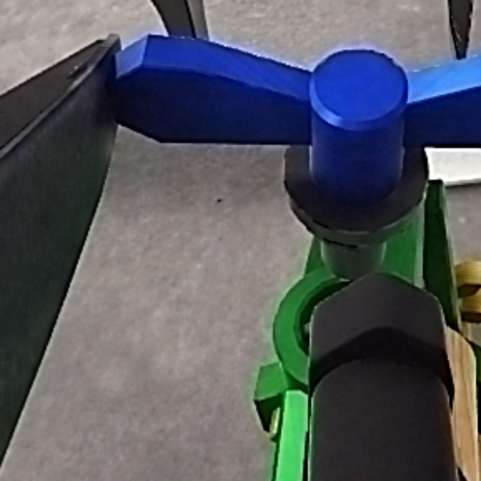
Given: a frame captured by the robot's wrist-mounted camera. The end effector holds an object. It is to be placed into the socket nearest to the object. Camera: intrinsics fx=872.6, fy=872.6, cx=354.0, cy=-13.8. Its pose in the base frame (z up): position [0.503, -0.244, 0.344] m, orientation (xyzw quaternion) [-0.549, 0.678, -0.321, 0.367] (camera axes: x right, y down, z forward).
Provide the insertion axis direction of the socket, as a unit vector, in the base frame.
[0.00, 0.00, -1.00]

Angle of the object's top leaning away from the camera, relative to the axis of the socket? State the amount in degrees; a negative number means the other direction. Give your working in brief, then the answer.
Bottom at x=352, y=253
50 mm back along its center line: x=358, y=93
If it were straight, that would be at x=306, y=39
The difference has a component of 52.8 px closer to the camera
At about 3.9 px/mm, that's 52.8 / 3.9 = 13.5 mm
Its top leans asin(13.5 / 50) = 16° that way, so its bottom points farther from the camera
So: -16

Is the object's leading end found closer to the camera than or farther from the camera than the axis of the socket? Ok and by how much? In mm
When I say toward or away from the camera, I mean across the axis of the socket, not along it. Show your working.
Bottom at x=352, y=253, socket at x=347, y=318
Gap along the axis ≈ 15.2 mm
Pushed straight in, it lands at x=364, y=306
Its miss has a component of 8.3 px farther from the camera
Scale that way ≈ 4.24 px/mm
Offset = 8.3 / 4.24 = 2.0 mm
So: farther, 2.0 mm

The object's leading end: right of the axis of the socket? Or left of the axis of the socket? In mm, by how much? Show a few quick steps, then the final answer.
Bottom at x=352, y=253, socket at x=347, y=318
Gap along the axis ≈ 15.2 mm
Pushed straight in, it lands at x=364, y=306
Its miss has a component of 19.3 px right
Scale that way ≈ 5.1 px/mm
Offset = 19.3 / 5.1 = 3.8 mm
So: right, 3.8 mm

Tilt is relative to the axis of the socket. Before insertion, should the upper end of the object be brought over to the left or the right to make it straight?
left

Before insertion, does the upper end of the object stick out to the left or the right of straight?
right

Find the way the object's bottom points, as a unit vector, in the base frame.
[0.26, 0.13, -0.96]

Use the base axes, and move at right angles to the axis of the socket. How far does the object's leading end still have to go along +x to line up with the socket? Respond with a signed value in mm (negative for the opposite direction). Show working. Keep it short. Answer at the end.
Move right ≈ -3.8 mm, along [0.06, -1.00, 0.00]
Move farther from the camera ≈ -2.0 mm, along [1.00, 0.06, 0.00]
x: -3.8 × 0.06 + -2.0 × 1.0 = -2.2 mm
So: -2.2

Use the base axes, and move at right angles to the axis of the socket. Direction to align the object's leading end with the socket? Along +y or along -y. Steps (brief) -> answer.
Move right ≈ -3.8 mm, along [0.06, -1.00, 0.00]
Move farther from the camera ≈ -2.0 mm, along [1.00, 0.06, 0.00]
y: -3.8 × -1.0 + -2.0 × 0.06 = 3.7 mm
So: +y

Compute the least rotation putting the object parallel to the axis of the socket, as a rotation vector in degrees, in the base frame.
[-7, 15, 0]

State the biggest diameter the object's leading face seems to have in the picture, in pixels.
64 px

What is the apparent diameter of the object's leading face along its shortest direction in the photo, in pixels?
59 px

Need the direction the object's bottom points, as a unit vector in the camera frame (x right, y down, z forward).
[-0.02, 0.69, 0.72]

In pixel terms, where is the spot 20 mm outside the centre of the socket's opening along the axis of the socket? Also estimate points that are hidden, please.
x=330, y=249

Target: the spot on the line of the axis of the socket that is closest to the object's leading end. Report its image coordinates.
x=335, y=266
